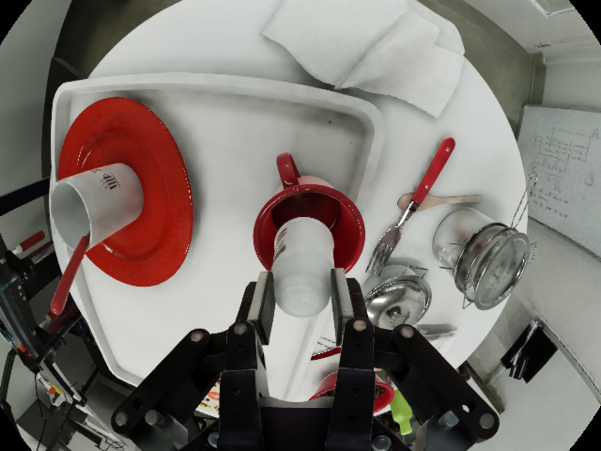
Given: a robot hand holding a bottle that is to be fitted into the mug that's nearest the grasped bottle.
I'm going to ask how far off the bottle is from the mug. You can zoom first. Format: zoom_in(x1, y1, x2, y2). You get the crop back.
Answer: zoom_in(210, 150, 420, 360)
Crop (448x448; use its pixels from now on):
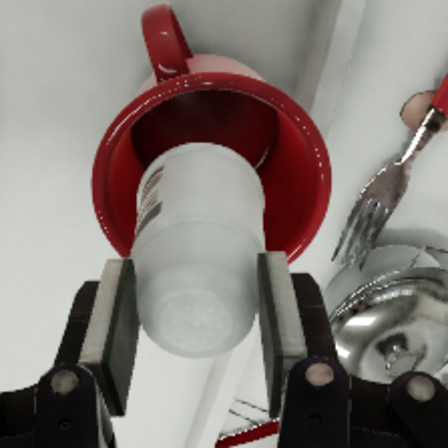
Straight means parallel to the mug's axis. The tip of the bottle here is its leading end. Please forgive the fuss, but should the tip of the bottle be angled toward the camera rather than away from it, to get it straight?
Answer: Yes
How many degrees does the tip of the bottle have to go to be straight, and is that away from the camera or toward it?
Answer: 2°, toward the camera
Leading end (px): (200, 202)
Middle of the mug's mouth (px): (213, 195)
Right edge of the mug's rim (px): (321, 191)
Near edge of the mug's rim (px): (210, 88)
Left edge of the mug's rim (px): (105, 199)
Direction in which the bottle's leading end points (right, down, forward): [0.03, -0.34, 0.94]
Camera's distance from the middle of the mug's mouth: 19.2 cm
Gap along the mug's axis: 6.6 mm
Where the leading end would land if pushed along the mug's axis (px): (200, 194)
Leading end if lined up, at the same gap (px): (214, 203)
